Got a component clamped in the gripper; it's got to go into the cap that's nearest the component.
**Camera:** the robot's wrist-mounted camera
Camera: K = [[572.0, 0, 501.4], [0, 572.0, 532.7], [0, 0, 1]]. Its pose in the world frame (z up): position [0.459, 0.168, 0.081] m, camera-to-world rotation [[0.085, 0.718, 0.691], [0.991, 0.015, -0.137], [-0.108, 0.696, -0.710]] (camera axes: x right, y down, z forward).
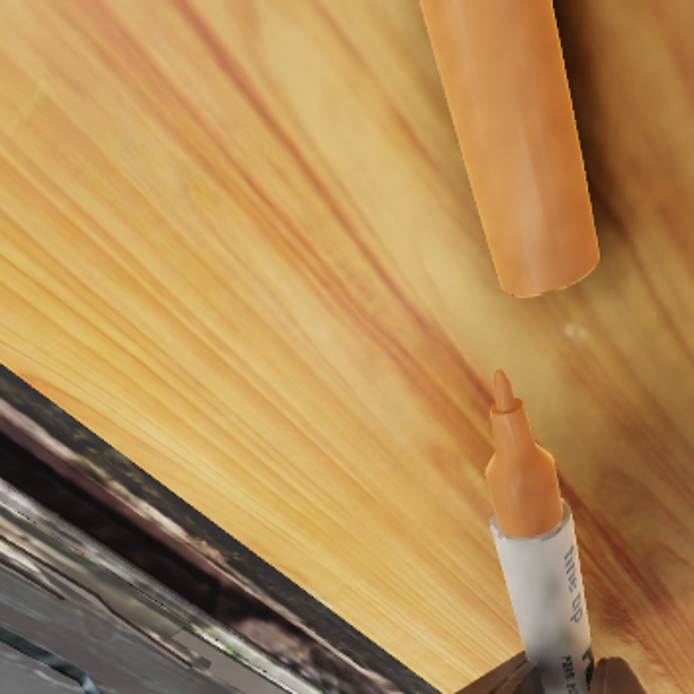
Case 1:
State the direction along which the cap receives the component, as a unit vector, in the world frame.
[-0.98, -0.21, 0.00]
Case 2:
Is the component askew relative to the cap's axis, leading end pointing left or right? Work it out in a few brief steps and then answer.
Leading end at (498, 371)
50 mm back along its center line: (552, 622)
If it were straight, that would be at (579, 613)
The difference has a component of 27.8 px left
At about 5.46 px/mm, that's 27.8 / 5.46 = 5.1 mm
Its back end leans asin(5.1 / 50) = 6° that way, so its leading end points right
So: right
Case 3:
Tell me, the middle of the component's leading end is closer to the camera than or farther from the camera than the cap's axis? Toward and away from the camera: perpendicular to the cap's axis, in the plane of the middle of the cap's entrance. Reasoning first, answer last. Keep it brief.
Leading end at (498, 371), cap at (550, 275)
Gap along the axis ≈ 6.7 mm
Pushed straight in, it lands at (482, 321)
Its miss has a component of 21.7 px closer to the camera
Scale that way ≈ 2.95 px/mm
Offset = 21.7 / 2.95 = 7.4 mm
So: closer
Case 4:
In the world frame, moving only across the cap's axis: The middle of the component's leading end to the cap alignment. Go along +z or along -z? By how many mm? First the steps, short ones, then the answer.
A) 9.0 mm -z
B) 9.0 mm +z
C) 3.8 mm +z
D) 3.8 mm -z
Move right ≈ 9.4 mm, along [-0.21, 0.96, -0.19]
Move farther from the camera ≈ 7.4 mm, along [0.04, -0.19, -0.98]
z: 9.4 × -0.19 + 7.4 × -0.98 = -9.0 mm
So: A
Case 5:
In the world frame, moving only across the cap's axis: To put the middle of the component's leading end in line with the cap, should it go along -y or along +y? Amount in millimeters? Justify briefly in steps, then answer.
Move right ≈ 9.4 mm, along [-0.21, 0.96, -0.19]
Move farther from the camera ≈ 7.4 mm, along [0.04, -0.19, -0.98]
y: 9.4 × 0.96 + 7.4 × -0.19 = 7.6 mm
So: +y, 7.6 mm
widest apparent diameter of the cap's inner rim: 87 px
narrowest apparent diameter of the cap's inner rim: 30 px
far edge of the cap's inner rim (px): (544, 262)
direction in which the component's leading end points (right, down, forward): [-0.19, -0.74, -0.65]
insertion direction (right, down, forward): [-0.29, -0.70, -0.65]
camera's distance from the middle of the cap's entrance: 8.0 cm
